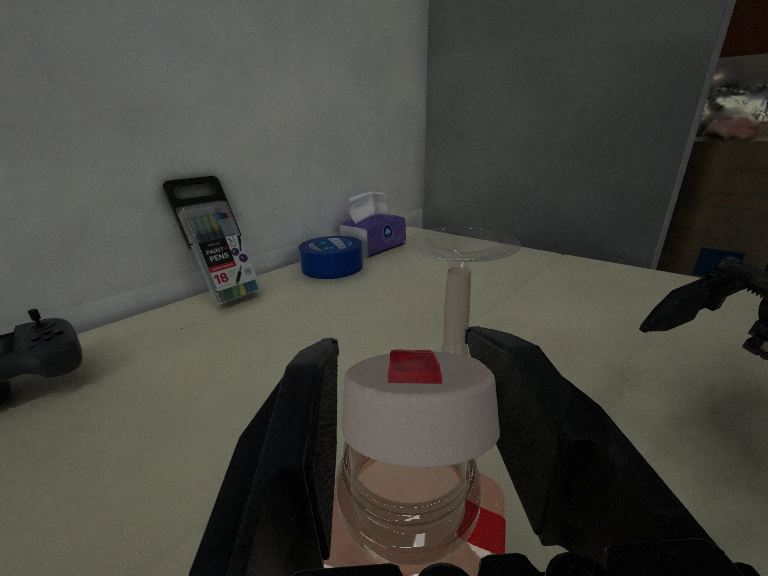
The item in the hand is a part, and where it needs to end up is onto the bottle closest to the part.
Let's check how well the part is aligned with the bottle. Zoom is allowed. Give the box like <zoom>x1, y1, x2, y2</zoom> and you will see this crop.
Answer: <zoom>290, 260, 580, 550</zoom>
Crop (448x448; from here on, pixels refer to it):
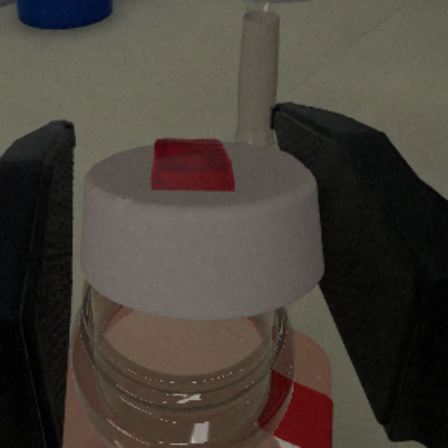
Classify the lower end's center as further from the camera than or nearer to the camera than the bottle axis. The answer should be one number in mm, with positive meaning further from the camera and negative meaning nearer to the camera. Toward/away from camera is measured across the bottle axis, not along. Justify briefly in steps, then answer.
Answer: Lower end at x=200, y=252, bottle at x=181, y=286
Gap along the axis ≈ 8.4 mm
Pushed straight on, it lands at x=200, y=289
Its miss has a component of 2.4 px nearer to the camera
Scale that way ≈ 4.63 px/mm
Offset = 2.4 / 4.63 = 0.5 mm
Final answer: -0.5
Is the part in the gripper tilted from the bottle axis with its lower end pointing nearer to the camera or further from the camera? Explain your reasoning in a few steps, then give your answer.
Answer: If it were straight, the part would be seen about 45° from end-on
It's seen about 65° from end-on
Its top leans 65 - 45 = 20° further from the camera, so its lower end points nearer to the camera
Final answer: Nearer
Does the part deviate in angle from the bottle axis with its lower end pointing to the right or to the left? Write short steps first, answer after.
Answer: Lower end at x=200, y=252
10 mm back along its center line: x=198, y=194
If it were straight, that would be at x=201, y=205
The difference has a component of 2.1 px to the left
At about 6.12 px/mm, that's 2.1 / 6.12 = 0.3 mm
Its top leans asin(0.3 / 10) = 2° that way, so its lower end points to the right
Final answer: Right
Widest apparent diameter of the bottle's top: 204 px
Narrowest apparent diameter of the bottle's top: 165 px
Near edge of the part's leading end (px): x=201, y=322
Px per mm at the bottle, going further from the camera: 4.6
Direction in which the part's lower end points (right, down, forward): [0.04, 1.00, 0.07]
